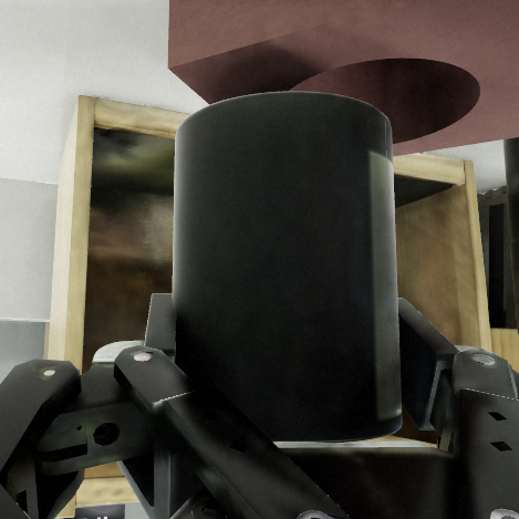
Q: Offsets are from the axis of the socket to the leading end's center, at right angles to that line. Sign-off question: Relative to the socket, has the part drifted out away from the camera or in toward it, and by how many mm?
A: In toward the camera, 25 mm
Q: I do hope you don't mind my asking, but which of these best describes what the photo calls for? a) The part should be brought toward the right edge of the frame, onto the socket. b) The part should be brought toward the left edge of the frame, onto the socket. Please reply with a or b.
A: a
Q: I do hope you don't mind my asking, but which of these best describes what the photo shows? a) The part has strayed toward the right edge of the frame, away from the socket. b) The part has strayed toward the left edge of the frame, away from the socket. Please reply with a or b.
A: b
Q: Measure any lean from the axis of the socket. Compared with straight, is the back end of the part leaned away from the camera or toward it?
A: Away from the camera
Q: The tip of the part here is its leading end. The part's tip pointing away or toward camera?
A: toward
